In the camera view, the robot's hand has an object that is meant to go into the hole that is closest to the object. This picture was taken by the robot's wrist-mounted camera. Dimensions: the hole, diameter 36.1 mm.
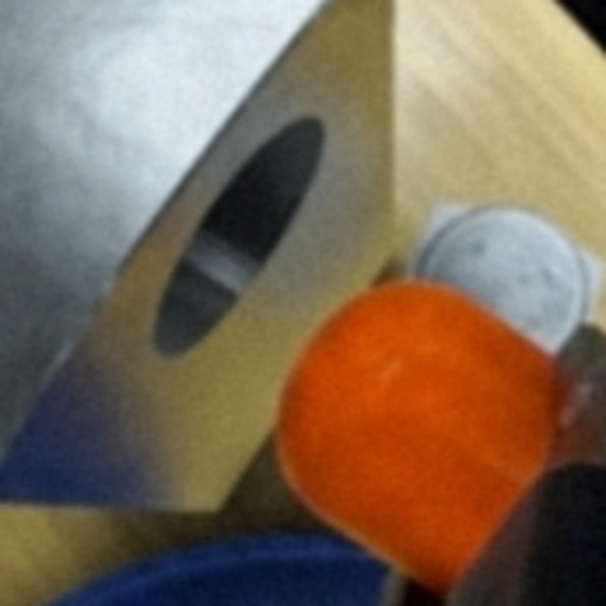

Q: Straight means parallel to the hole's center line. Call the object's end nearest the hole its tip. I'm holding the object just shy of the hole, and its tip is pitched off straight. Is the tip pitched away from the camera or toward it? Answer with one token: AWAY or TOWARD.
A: TOWARD

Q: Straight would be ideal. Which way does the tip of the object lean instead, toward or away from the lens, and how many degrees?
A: Toward the lens, 2°

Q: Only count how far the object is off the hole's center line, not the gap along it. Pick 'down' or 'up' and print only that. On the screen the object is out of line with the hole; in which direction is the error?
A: down

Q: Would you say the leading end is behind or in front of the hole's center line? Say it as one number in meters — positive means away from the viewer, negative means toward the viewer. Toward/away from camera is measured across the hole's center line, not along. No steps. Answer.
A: -0.0021

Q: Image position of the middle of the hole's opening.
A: (241, 239)

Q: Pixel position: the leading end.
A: (306, 347)

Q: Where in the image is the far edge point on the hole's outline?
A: (268, 260)

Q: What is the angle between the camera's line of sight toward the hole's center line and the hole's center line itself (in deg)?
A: 74

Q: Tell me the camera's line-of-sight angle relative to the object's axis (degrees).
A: 82

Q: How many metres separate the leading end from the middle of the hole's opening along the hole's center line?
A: 0.0152 m

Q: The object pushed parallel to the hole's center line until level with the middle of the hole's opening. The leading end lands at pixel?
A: (207, 282)
